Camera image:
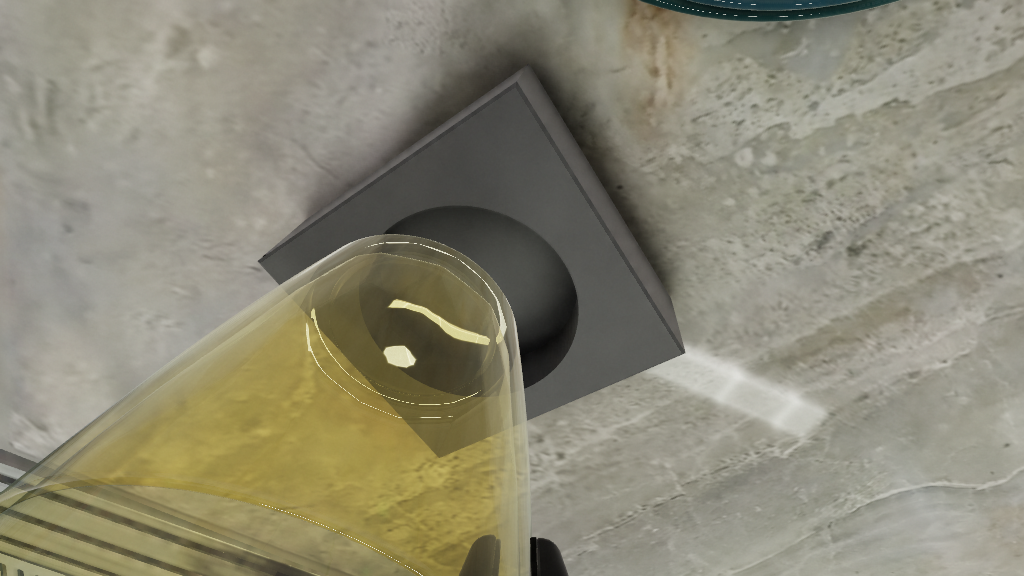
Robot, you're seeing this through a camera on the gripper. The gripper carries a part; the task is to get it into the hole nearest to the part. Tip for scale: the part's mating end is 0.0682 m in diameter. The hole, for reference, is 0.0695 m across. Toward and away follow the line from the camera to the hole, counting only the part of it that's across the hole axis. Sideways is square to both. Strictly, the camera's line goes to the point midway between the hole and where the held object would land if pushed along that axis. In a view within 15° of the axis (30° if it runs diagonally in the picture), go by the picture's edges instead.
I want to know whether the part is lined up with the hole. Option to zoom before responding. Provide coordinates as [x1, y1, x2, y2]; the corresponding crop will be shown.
[170, 6, 740, 576]
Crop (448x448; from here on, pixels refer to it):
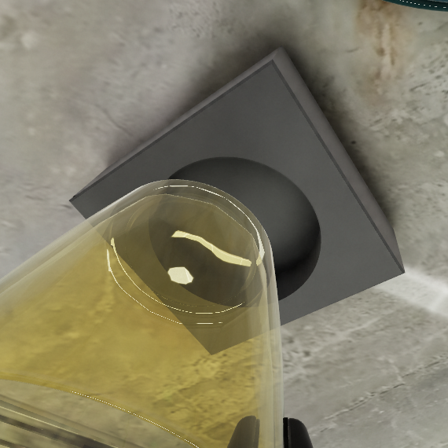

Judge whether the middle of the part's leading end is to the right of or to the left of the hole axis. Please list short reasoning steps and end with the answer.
Leading end at (190, 254), hole at (233, 239)
Gap along the axis ≈ 16.2 mm
Pushed straight in, it lands at (201, 232)
Its miss has a component of 32.5 px left
Scale that way ≈ 2.52 px/mm
Offset = 32.5 / 2.52 = 12.9 mm
Answer: Left

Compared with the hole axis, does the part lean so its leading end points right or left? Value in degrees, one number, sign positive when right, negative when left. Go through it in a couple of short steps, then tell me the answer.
Leading end at (190, 254)
50 mm back along its center line: (140, 358)
If it were straight, that would be at (139, 356)
The difference has a component of 1.8 px right
At about 3.78 px/mm, that's 1.8 / 3.78 = 0.5 mm
Its rear end leans asin(0.5 / 50) = 1° that way, so its leading end points left
Answer: -1
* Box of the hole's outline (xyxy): [148, 157, 321, 307]
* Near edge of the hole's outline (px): (266, 165)
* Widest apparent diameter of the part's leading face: 169 px
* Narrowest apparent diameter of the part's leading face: 133 px
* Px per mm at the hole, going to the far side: 2.1
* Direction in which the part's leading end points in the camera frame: [0.11, -0.49, 0.86]
